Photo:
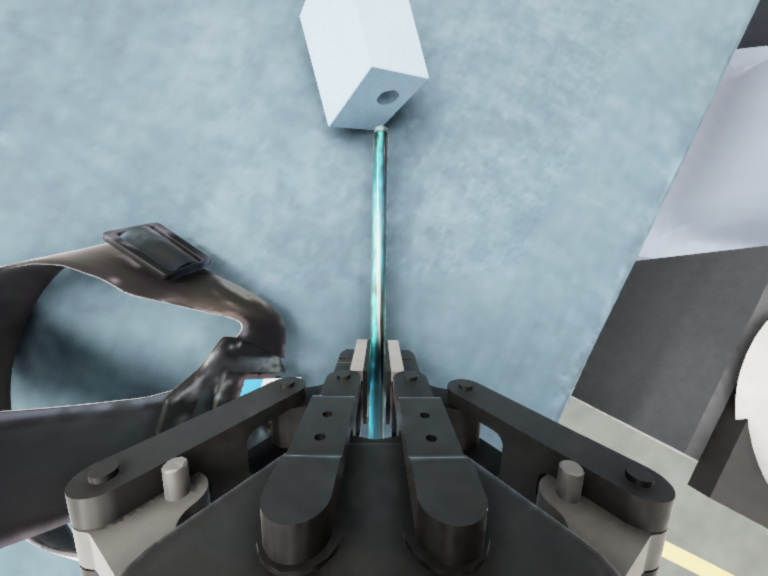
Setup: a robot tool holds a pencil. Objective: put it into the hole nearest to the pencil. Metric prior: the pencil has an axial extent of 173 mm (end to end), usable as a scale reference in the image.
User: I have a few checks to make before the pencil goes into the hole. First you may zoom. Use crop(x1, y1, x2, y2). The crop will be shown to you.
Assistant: crop(310, 80, 430, 200)
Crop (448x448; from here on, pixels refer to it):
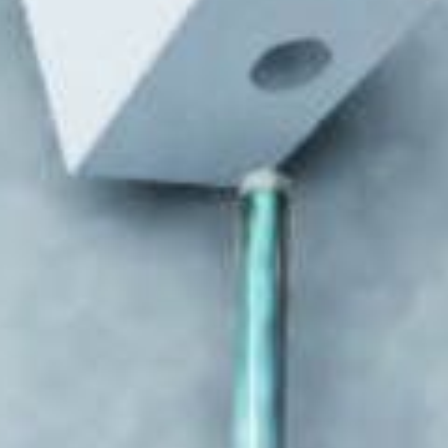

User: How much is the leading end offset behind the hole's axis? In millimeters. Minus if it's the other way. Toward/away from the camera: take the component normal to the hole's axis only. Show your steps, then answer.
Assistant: Leading end at (265, 179), hole at (290, 66)
Gap along the axis ≈ 8.5 mm
Pushed straight in, it lands at (249, 117)
Its miss has a component of 35.4 px away from the viewer
Scale that way ≈ 4.24 px/mm
Offset = 35.4 / 4.24 = 8.3 mm
So: 8.3

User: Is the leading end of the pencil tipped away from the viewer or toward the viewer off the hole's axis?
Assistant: away

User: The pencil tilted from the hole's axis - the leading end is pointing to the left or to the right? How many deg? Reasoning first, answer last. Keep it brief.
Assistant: Leading end at (265, 179)
20 mm back along its center line: (263, 329)
If it were straight, that would be at (303, 325)
The difference has a component of 39.9 px to the left
At about 7.57 px/mm, that's 39.9 / 7.57 = 5.3 mm
Its back end leans asin(5.3 / 20) = 15° that way, so its leading end points to the right
So: 15° right

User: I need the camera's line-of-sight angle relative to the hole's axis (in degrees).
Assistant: 61

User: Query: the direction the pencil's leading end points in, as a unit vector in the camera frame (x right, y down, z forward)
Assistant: [0.02, -1.00, 0.01]

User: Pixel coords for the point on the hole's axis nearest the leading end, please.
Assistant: (307, 131)
